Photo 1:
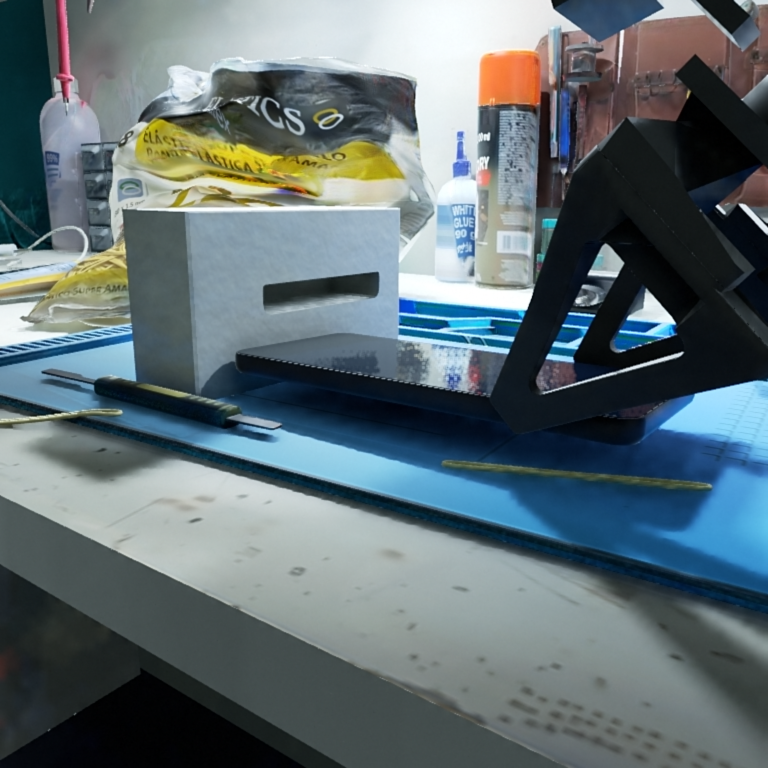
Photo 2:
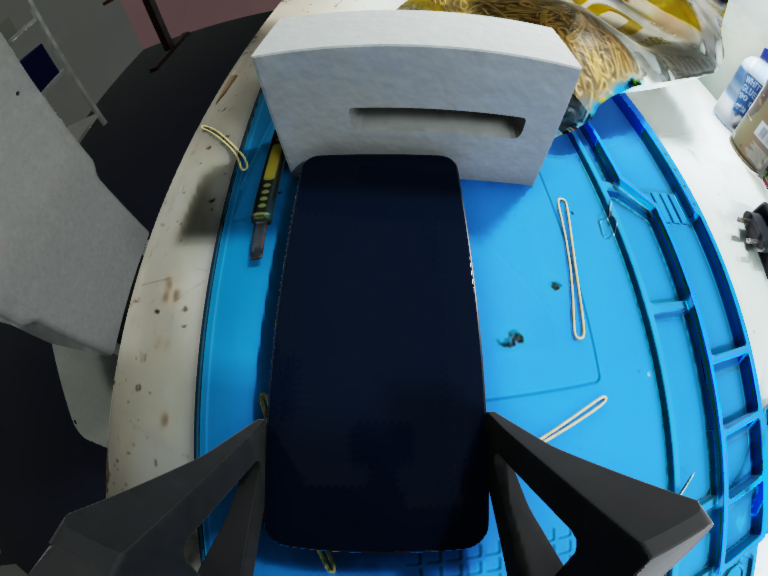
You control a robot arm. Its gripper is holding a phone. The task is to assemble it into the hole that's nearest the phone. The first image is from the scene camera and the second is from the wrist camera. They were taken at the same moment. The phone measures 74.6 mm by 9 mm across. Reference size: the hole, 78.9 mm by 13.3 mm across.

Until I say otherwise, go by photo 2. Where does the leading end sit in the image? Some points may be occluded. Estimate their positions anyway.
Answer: [379, 159]
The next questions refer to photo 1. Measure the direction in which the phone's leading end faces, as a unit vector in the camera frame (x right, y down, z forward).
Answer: [-0.81, -0.14, 0.57]
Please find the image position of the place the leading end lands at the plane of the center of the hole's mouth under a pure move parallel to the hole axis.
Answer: [285, 348]
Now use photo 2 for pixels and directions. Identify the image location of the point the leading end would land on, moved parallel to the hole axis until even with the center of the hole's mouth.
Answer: [379, 155]
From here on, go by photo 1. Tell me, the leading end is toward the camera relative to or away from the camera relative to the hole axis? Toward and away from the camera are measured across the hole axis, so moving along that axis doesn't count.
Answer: toward
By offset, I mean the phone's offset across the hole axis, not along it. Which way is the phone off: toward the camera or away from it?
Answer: Toward the camera, 20.9 mm.
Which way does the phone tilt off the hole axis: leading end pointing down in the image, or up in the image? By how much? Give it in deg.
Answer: down, 1°
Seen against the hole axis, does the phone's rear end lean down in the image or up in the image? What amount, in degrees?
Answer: up, 1°
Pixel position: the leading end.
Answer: [289, 349]
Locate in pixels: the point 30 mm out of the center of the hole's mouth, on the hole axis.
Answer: [375, 297]
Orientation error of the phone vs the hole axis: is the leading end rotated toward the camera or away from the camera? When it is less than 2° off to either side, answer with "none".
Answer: toward
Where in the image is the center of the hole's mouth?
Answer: [326, 291]
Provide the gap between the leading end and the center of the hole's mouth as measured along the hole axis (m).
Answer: 0.0026 m
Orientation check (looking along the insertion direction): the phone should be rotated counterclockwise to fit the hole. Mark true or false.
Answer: True
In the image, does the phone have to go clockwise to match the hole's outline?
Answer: No.
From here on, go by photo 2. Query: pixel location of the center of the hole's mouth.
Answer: [438, 121]
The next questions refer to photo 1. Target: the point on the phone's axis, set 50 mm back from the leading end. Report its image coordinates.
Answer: [379, 363]
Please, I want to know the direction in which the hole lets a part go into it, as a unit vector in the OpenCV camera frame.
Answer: [-0.78, -0.17, 0.61]
